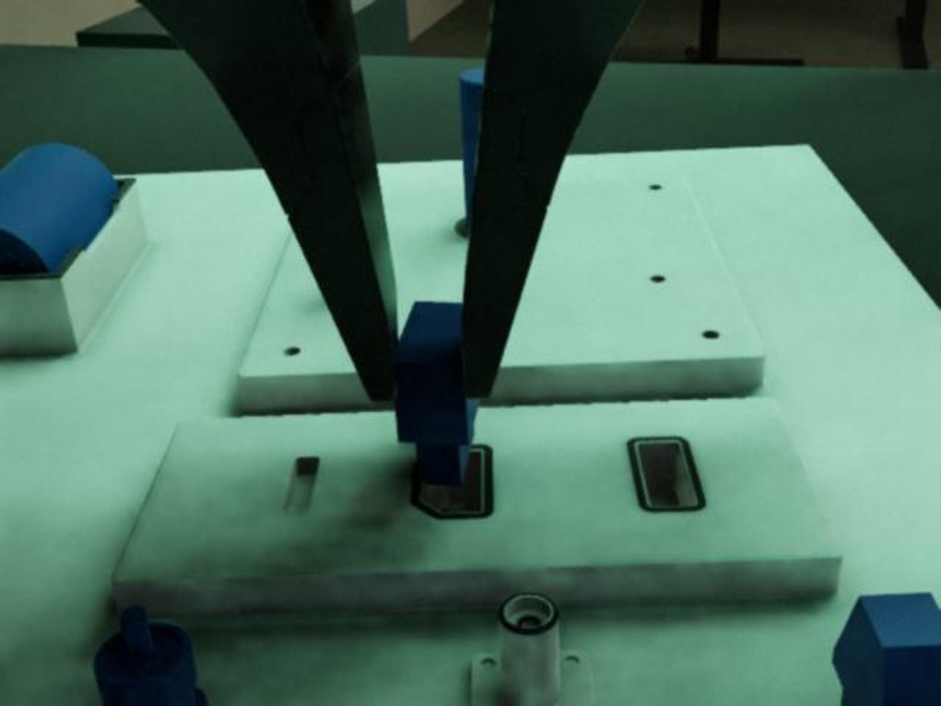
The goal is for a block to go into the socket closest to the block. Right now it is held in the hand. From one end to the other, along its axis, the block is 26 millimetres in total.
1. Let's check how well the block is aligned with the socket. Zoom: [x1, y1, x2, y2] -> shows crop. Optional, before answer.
[340, 300, 600, 560]
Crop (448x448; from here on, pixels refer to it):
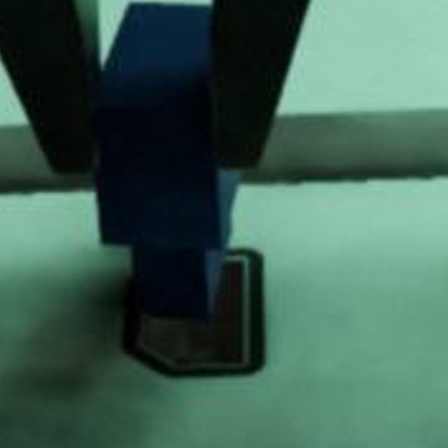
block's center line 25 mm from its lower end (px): (170, 63)
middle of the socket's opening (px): (194, 310)
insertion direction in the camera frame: [0.05, 0.88, 0.47]
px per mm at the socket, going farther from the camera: 5.6
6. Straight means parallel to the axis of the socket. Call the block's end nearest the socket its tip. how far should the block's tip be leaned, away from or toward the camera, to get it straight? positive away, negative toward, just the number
-2°
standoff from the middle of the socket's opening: 0.8 mm
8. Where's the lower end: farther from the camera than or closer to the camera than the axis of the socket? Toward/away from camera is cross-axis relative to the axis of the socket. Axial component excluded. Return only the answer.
farther
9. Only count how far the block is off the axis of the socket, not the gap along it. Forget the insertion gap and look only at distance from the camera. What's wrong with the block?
Too far from the camera.
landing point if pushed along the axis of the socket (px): (183, 277)
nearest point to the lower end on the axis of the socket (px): (193, 304)
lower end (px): (183, 271)
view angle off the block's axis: 55°
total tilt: 2°
